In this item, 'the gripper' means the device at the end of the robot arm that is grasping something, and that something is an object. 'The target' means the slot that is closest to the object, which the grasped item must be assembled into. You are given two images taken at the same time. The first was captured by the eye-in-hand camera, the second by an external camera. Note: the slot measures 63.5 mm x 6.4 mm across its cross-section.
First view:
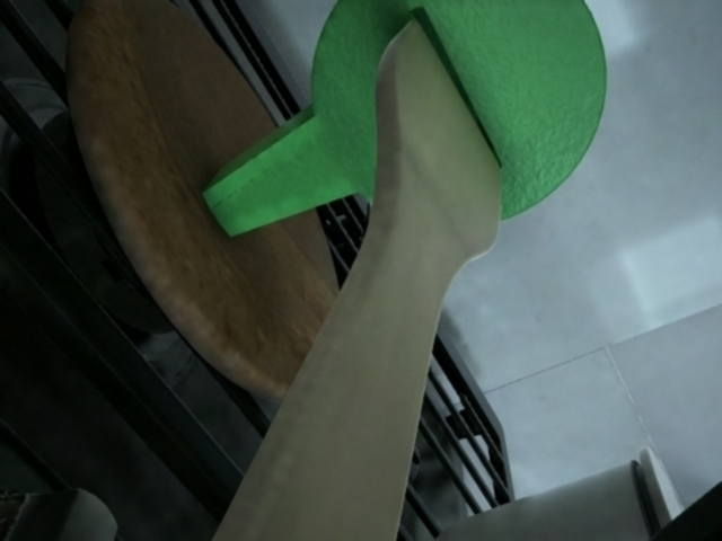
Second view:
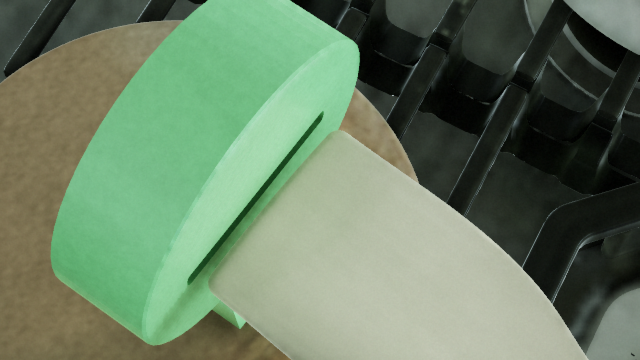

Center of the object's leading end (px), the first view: (456, 96)
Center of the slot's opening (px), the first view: (456, 93)
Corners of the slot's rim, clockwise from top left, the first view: (404, 13), (422, 3), (503, 168), (487, 175)
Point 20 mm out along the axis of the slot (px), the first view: (457, 108)
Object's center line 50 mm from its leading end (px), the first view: (442, 141)
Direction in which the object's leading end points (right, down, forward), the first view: [0.18, -0.44, 0.88]
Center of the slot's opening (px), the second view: (257, 196)
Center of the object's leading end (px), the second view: (268, 202)
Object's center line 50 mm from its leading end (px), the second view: (412, 313)
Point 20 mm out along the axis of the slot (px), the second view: (316, 235)
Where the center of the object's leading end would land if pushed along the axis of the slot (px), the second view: (258, 195)
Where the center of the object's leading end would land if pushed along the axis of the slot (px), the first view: (456, 94)
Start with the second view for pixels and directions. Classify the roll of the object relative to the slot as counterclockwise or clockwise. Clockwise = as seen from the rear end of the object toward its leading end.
Counterclockwise
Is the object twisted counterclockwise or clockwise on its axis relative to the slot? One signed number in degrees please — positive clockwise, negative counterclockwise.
-3
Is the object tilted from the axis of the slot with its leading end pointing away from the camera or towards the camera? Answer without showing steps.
Towards
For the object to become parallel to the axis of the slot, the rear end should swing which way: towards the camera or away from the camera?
Towards
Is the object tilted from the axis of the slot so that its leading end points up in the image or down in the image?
Up
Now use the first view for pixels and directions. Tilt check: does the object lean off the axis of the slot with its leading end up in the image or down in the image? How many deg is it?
Up, 1 degree
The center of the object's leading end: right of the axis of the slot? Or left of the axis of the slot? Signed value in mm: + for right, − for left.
0.2
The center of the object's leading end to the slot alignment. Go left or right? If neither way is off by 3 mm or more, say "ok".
ok
